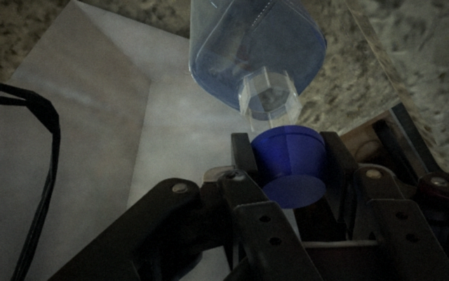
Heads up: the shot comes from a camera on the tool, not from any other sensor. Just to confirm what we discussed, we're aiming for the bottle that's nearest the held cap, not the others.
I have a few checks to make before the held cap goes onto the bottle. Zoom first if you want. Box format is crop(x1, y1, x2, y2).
crop(190, 50, 370, 230)
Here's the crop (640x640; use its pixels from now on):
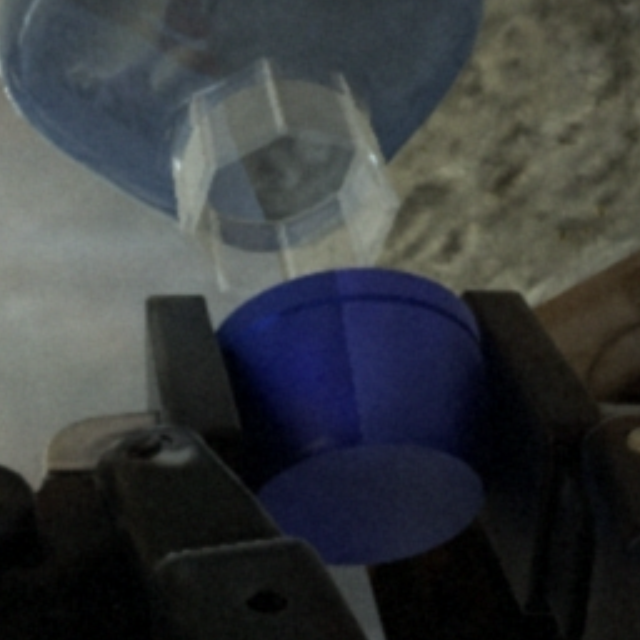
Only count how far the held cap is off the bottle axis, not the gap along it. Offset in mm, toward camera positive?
-11 mm
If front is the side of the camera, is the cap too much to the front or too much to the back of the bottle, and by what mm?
Too much to the back, 11 mm.
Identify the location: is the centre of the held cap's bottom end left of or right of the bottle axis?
right
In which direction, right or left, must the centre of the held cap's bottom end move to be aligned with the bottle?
left
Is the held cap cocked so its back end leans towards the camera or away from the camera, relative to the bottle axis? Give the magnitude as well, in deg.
14° away
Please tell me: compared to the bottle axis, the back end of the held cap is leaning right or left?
left
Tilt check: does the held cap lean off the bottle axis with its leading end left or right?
right
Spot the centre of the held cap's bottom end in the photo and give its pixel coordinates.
(339, 349)
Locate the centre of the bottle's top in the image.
(291, 220)
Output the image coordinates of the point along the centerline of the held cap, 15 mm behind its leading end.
(357, 457)
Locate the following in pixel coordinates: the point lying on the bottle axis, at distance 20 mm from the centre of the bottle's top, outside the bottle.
(316, 321)
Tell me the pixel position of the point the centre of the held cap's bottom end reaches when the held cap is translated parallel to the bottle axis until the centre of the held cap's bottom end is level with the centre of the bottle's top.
(322, 286)
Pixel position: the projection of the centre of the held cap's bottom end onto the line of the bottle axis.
(307, 282)
